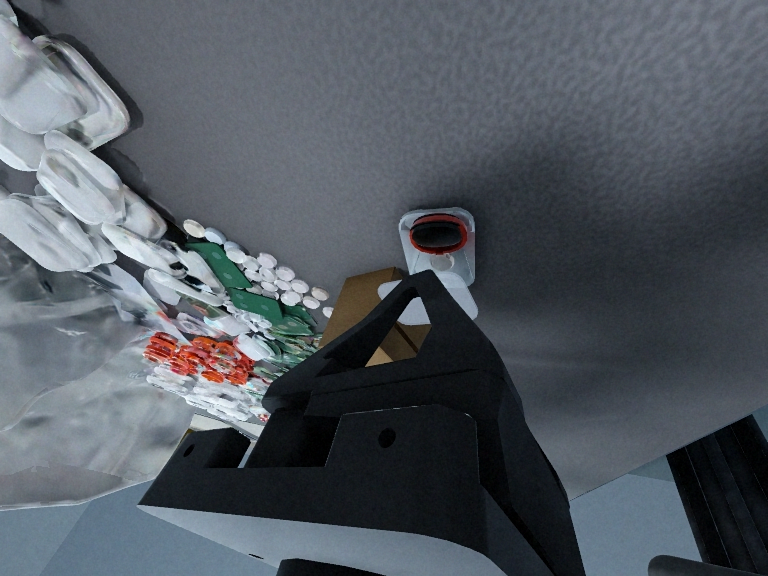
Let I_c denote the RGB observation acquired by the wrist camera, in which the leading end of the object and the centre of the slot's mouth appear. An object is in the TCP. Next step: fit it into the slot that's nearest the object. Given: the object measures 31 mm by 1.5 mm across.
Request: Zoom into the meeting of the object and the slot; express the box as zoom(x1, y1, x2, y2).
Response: zoom(290, 180, 510, 400)
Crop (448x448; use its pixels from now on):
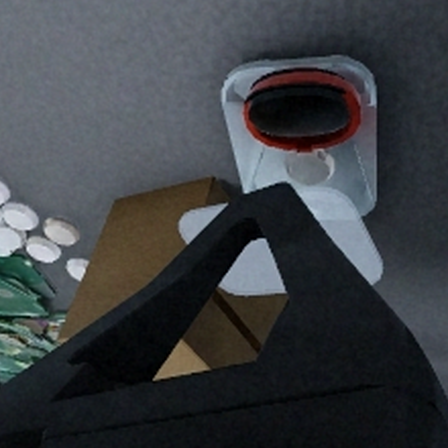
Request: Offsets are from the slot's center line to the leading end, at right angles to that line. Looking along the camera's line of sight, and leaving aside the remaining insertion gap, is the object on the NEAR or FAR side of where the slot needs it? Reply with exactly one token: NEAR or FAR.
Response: NEAR
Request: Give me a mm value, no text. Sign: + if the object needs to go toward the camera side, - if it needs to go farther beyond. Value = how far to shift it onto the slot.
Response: -20
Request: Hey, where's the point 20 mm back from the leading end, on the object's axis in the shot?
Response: (263, 249)
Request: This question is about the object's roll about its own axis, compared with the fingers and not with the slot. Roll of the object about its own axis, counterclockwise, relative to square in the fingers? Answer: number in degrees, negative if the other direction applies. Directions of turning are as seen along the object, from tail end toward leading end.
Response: +2
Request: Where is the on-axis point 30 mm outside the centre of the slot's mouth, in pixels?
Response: (338, 316)
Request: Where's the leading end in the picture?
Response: (199, 257)
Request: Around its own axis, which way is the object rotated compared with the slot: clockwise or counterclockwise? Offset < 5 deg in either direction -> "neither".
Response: Clockwise
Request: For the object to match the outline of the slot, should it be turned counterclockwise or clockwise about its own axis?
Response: Counterclockwise
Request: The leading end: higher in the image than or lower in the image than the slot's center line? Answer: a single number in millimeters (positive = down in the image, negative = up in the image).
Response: -20
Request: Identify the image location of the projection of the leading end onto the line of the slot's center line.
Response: (242, 324)
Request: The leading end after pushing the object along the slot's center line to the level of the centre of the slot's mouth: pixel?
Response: (196, 258)
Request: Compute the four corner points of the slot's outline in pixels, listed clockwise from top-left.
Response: (214, 287), (263, 347), (261, 358), (212, 299)
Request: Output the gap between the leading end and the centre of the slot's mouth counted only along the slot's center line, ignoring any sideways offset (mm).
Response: 1
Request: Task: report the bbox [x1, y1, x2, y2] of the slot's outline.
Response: [212, 287, 263, 358]
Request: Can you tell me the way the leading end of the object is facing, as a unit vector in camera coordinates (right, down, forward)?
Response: [-0.79, 0.14, 0.60]
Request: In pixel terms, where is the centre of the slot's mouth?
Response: (239, 324)
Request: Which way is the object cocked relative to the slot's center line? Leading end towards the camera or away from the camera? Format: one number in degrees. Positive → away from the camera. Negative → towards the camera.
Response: +6
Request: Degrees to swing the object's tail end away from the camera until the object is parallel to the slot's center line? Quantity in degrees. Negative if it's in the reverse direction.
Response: +6
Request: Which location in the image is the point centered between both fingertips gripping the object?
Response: (291, 244)
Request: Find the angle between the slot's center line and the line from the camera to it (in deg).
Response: 63
